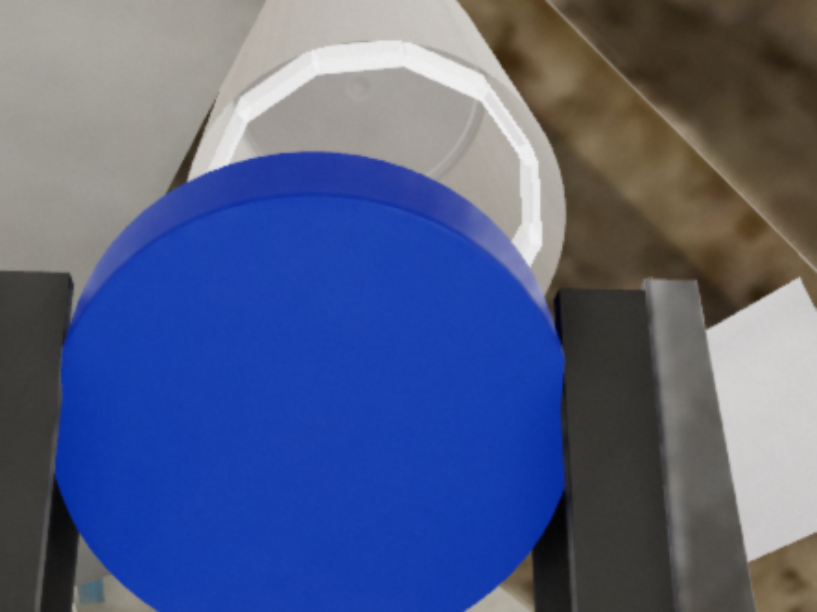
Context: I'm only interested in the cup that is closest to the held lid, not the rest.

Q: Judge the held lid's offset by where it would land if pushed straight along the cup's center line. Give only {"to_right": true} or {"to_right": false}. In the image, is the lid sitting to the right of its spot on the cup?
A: {"to_right": false}
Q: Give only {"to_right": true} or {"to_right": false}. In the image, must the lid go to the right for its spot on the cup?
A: {"to_right": true}
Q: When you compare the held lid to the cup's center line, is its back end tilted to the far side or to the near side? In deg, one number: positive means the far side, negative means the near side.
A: 0
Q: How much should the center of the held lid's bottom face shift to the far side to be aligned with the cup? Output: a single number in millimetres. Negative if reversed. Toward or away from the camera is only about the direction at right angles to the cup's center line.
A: -2.0
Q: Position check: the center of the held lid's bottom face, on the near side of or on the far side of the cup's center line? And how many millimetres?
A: 2.0 mm to the far side
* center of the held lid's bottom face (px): [312, 383]
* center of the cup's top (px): [373, 219]
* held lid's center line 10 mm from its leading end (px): [312, 440]
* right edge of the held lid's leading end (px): [558, 370]
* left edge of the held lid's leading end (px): [67, 397]
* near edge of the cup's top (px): [365, 53]
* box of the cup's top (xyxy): [205, 57, 541, 367]
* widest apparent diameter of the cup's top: 341 px
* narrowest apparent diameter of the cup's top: 311 px
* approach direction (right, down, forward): [-0.02, -0.35, 0.94]
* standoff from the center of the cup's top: 34.4 mm
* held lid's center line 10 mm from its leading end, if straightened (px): [312, 441]
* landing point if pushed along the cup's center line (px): [312, 238]
